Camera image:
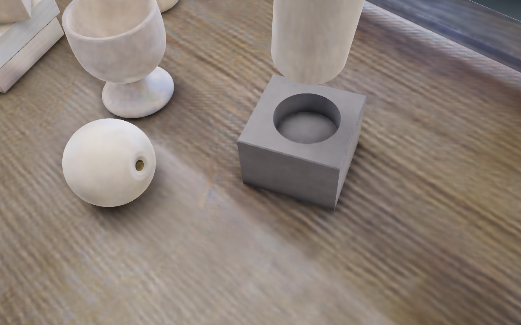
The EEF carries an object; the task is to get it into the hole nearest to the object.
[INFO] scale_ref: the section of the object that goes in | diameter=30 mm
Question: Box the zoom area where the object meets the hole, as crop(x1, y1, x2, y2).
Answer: crop(220, 0, 460, 240)
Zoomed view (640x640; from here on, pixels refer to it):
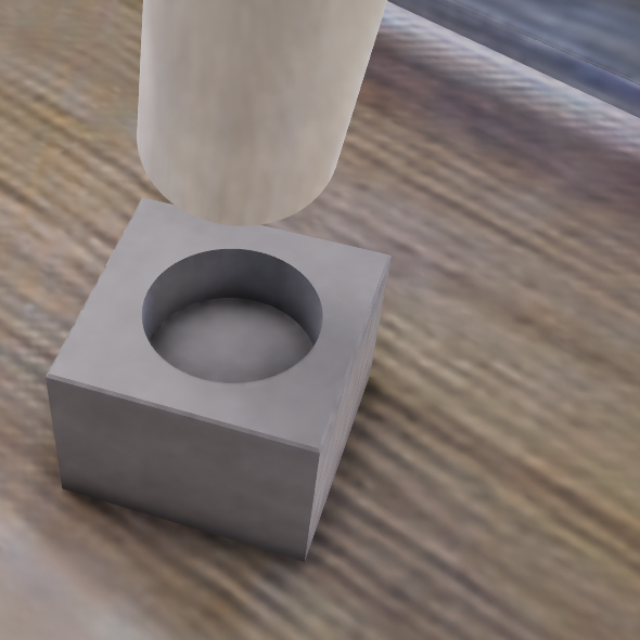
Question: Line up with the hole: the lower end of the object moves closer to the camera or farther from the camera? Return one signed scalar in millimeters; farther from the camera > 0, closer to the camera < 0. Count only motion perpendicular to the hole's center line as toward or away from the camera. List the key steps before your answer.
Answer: Bottom at [238, 138], hole at [231, 313]
Gap along the axis ≈ 38.3 mm
Pushed straight in, it lands at [231, 311]
Its miss has a component of 1.5 px farther from the camera
Scale that way ≈ 4.33 px/mm
Offset = 1.5 / 4.33 = 0.3 mm
Answer: -0.3
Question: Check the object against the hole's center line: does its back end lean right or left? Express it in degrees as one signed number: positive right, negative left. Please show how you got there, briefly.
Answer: Bottom at [238, 138]
20 mm back along its center line: [253, 51]
If it were straight, that would be at [242, 23]
The difference has a component of 12.6 px right
At about 7.48 px/mm, that's 12.6 / 7.48 = 1.7 mm
Its back end leans asin(1.7 / 20) = 5° that way, so its bottom points left
Answer: 5
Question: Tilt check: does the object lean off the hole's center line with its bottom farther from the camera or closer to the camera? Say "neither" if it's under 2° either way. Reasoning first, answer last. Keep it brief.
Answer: If it were straight, the object would be seen about 50° from end-on
It's seen about 35° from end-on
Its back end leans 50 - 35 = 15° closer to the camera, so its bottom points farther from the camera
Answer: Farther
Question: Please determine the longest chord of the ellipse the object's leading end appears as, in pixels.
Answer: 203
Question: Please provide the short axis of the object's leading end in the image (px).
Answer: 169
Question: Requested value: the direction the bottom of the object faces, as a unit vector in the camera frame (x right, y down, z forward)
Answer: [-0.01, 0.37, 0.93]
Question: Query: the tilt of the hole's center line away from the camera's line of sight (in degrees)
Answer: 42
